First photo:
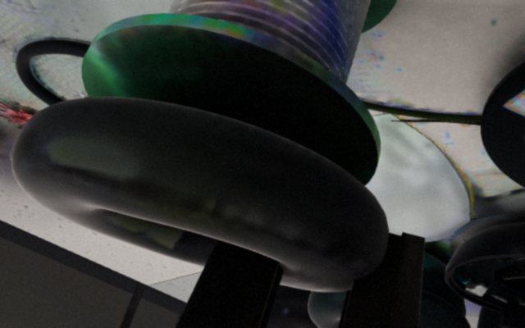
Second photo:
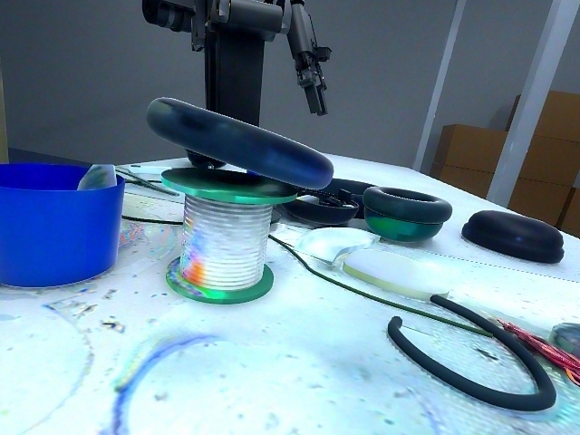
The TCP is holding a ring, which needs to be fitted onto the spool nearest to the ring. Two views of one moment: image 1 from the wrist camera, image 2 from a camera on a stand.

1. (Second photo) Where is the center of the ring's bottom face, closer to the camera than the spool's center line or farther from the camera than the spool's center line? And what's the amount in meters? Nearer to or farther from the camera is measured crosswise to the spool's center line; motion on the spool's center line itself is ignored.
0.0002 m farther

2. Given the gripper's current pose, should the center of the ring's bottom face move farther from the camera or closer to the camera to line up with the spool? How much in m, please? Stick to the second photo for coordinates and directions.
0.0002 m closer

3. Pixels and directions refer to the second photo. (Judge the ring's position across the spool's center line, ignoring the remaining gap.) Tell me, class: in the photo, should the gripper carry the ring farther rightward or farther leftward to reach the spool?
It should carry it farther leftward.

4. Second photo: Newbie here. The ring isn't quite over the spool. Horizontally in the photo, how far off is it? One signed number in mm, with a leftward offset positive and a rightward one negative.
-2.9 mm

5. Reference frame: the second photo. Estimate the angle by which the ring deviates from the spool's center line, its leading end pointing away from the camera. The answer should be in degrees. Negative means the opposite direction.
-4

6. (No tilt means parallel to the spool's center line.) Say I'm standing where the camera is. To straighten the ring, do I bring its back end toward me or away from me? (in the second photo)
Toward

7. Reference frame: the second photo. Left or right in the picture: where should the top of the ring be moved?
Left

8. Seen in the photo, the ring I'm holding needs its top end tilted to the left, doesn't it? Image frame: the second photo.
Yes

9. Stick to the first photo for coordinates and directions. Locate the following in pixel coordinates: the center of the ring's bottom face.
[212, 169]

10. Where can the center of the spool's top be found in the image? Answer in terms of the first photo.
[226, 130]

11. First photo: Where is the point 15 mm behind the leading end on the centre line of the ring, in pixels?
[194, 229]

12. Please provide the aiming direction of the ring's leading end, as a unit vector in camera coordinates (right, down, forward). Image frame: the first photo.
[0.26, -0.93, 0.25]

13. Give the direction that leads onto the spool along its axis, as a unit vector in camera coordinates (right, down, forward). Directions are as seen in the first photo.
[0.29, -0.85, 0.43]

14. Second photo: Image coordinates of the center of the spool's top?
[232, 180]

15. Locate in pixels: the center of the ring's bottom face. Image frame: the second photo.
[239, 164]

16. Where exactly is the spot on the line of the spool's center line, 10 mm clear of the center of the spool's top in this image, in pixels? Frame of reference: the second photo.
[234, 162]

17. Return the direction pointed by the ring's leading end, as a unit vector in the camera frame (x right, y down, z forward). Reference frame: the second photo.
[-0.33, 0.93, 0.16]

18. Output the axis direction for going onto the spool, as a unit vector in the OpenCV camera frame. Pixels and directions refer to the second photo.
[-0.16, 0.95, 0.26]

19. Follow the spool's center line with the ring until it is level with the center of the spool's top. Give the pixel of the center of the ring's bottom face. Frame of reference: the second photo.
[237, 181]

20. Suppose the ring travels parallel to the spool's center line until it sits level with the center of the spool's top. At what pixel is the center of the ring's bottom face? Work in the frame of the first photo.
[225, 135]

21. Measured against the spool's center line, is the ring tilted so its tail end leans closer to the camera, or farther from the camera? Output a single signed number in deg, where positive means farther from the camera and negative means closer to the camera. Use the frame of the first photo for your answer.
11

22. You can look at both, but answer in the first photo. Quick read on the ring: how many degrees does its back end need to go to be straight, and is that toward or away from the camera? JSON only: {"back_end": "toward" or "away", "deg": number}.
{"back_end": "toward", "deg": 11}
